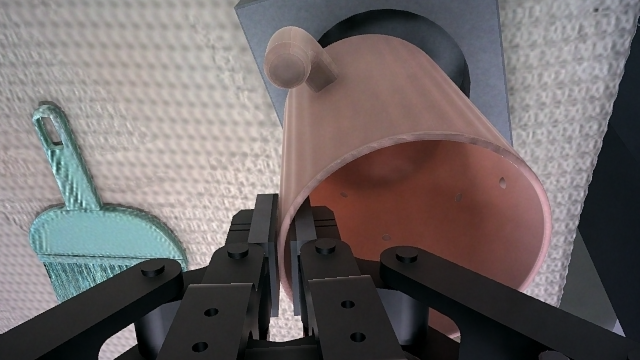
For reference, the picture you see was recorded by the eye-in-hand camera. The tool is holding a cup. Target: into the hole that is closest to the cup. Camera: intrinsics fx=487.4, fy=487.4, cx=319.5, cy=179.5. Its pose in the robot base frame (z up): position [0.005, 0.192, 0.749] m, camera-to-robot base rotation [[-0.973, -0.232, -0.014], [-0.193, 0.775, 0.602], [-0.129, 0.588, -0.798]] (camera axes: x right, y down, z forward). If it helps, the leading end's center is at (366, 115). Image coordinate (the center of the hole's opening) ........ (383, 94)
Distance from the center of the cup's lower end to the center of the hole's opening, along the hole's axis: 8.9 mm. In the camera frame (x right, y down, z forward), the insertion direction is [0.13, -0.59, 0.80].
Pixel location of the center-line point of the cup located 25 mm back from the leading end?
(374, 140)
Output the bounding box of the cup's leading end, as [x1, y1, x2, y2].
[284, 33, 447, 184]
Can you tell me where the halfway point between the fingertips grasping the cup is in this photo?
(284, 229)
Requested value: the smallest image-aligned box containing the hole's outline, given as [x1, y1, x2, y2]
[300, 9, 470, 162]
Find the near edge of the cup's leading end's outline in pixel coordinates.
(370, 33)
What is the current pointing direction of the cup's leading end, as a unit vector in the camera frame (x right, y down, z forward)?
[-0.06, -0.53, 0.85]
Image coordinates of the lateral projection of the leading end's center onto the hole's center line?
(383, 103)
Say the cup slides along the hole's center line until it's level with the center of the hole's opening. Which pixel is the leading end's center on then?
(367, 106)
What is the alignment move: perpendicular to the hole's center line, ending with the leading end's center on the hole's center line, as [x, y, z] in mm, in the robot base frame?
[-5.7, -8.0, 0.0]
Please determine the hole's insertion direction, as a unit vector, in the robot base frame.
[0.00, 0.00, -1.00]
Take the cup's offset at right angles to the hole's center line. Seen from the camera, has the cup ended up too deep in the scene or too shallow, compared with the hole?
Too deep
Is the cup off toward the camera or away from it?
away
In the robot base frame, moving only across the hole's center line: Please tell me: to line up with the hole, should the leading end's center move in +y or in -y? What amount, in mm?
8 mm -y
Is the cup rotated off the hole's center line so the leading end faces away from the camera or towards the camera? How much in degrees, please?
5° away
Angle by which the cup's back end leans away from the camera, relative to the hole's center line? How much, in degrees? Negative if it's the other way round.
-5
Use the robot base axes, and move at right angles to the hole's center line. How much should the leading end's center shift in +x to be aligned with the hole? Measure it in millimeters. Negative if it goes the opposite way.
-6
